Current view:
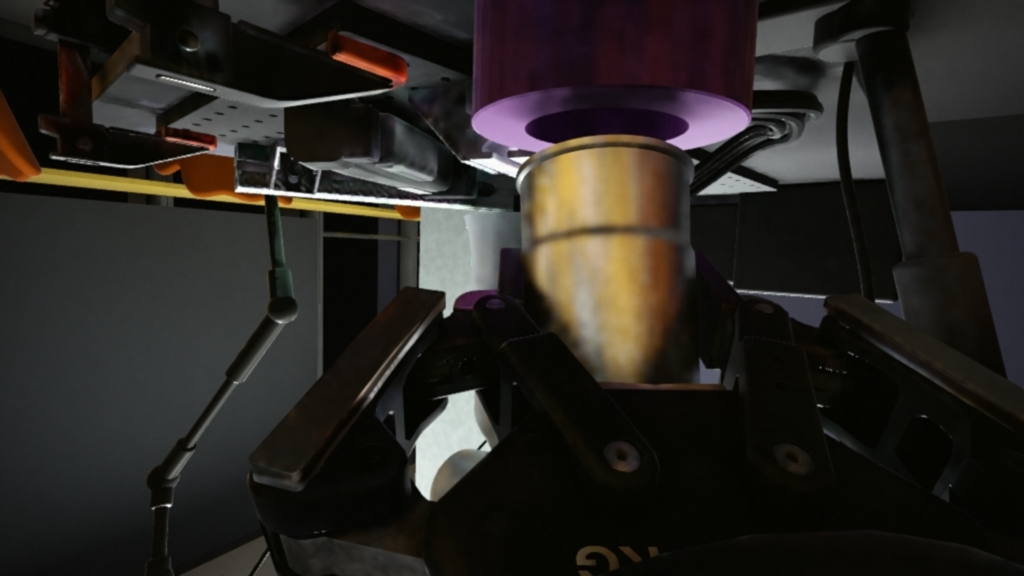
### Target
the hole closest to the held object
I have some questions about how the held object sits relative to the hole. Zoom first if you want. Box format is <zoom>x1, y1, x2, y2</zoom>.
<zoom>380, 0, 940, 560</zoom>
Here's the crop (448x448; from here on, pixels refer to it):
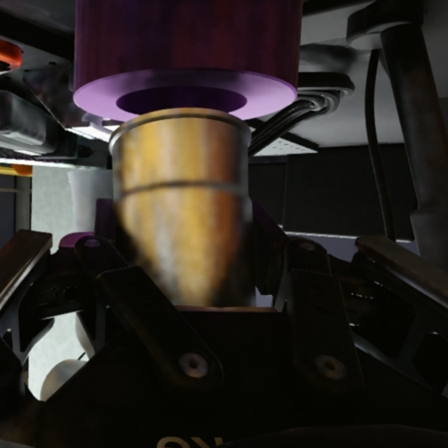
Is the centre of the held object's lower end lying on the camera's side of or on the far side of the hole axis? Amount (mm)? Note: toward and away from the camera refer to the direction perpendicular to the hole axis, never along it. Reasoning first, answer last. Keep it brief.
Leading end at (177, 143), hole at (179, 104)
Gap along the axis ≈ 20.3 mm
Pushed straight in, it lands at (179, 93)
Its miss has a component of 10.8 px towards the camera
Scale that way ≈ 0.6 px/mm
Offset = 10.8 / 0.6 = 18.0 mm
So: Camera's side, 18.0 mm
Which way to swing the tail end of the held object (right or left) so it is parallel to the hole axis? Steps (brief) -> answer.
Leading end at (177, 143)
50 mm back along its center line: (180, 262)
If it were straight, that would be at (172, 262)
The difference has a component of 7.6 px right
At about 2.49 px/mm, that's 7.6 / 2.49 = 3.1 mm
Its tail end leans asin(3.1 / 50) = 4° that way, so its leading end points left
So: Left
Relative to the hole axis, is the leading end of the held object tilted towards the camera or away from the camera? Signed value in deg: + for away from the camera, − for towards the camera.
16
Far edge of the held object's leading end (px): (177, 168)
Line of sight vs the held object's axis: 65°
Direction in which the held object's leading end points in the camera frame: [0.02, -0.98, 0.22]
